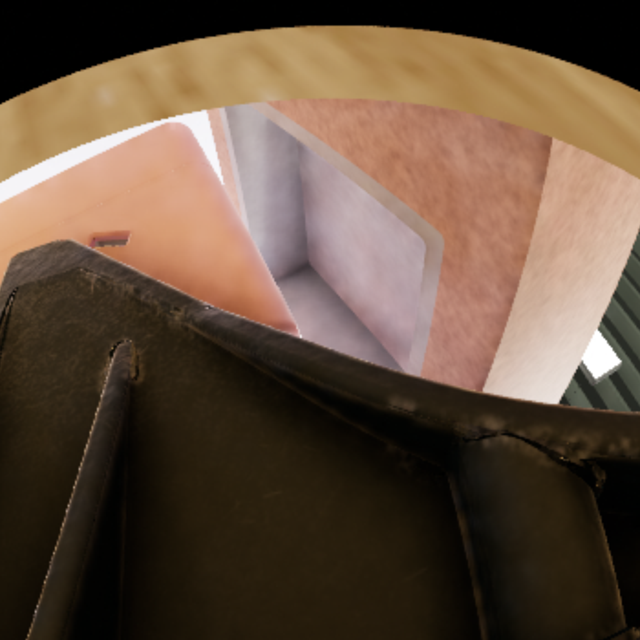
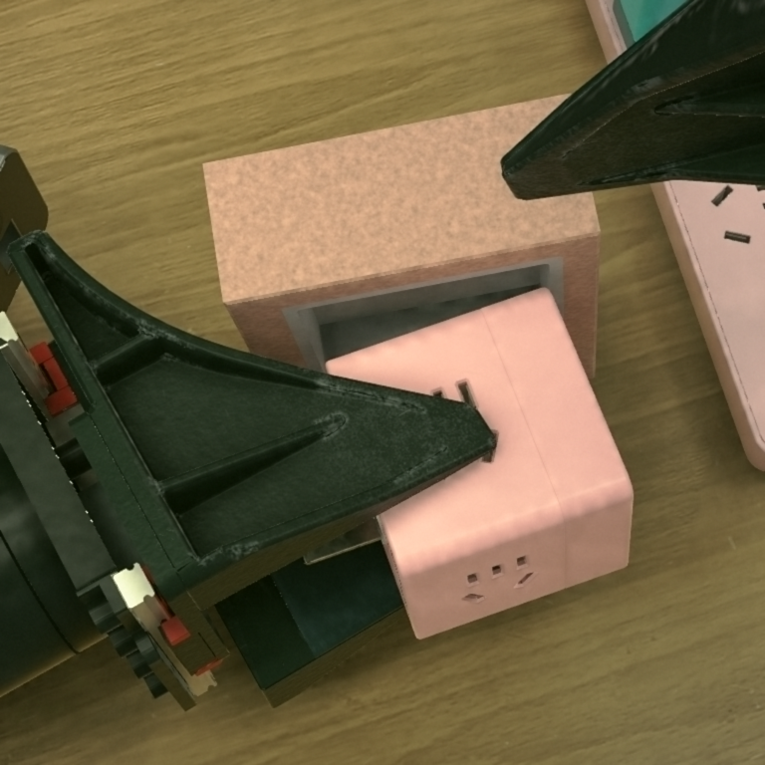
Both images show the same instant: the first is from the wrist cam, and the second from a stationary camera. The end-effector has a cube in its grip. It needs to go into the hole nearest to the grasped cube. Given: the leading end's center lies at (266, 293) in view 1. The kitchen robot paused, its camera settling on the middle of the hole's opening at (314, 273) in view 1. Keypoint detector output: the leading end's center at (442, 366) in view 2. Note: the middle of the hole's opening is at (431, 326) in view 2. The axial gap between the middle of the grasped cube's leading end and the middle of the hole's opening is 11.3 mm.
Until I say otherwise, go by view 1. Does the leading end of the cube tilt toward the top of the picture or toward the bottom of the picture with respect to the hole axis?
down
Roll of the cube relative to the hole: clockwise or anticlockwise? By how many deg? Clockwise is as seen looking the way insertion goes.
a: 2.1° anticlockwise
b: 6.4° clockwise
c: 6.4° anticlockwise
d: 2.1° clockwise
d
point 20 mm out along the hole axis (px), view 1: (231, 314)
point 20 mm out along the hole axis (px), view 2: (444, 399)
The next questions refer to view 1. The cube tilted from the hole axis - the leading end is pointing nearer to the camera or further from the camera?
nearer
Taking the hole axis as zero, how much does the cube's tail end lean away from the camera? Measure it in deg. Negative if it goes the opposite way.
12.1
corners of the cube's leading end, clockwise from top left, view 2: (322, 358), (546, 281), (549, 374), (347, 444)
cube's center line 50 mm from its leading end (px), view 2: (508, 538)
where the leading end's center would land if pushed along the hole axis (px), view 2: (434, 326)
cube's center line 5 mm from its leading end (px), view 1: (244, 303)
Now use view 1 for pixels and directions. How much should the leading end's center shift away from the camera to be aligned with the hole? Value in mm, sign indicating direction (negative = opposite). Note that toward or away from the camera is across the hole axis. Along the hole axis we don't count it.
-1
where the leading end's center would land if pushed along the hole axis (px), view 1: (311, 271)
